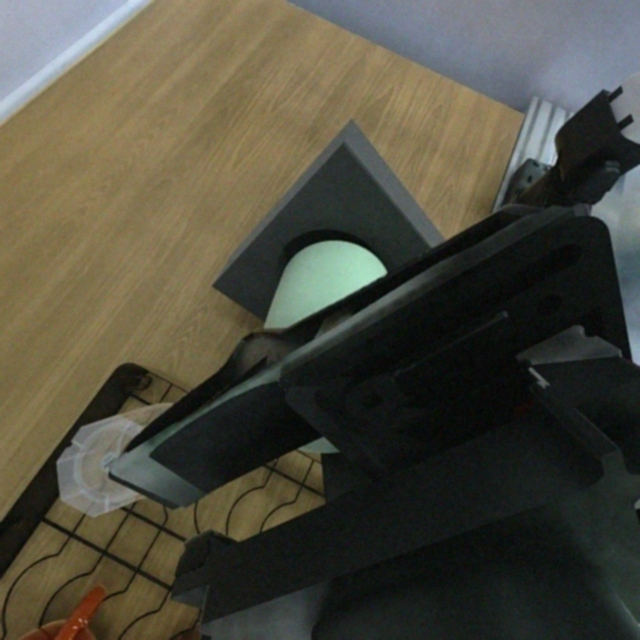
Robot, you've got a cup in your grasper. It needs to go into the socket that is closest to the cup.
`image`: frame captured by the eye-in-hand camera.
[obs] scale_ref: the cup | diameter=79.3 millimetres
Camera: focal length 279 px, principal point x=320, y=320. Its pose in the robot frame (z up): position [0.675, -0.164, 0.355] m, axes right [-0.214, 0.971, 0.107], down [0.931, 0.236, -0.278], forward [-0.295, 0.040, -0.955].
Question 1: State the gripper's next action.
Swing the cup's tail end 9° away from the viewer, pivoting on its leading end. Shift the cup 0.65 cm to the left. Then push it straight in.
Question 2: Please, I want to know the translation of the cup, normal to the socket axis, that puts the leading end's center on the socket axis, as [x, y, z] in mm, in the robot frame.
[0.4, -6.4, -0.9]
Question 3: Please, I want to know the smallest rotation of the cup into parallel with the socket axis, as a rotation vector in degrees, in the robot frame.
[-1, 9, 1]
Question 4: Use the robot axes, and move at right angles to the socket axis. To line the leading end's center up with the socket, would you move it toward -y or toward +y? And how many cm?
-y, 0.64 cm
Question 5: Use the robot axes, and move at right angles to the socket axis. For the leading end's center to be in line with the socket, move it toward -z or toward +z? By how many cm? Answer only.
-z, 0.09 cm
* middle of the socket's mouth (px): x=328, y=278
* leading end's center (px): x=334, y=293
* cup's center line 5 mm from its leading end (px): x=333, y=296
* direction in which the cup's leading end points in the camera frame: [0.14, -0.61, 0.78]
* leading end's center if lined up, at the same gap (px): x=325, y=291
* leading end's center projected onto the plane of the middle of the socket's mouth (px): x=336, y=279
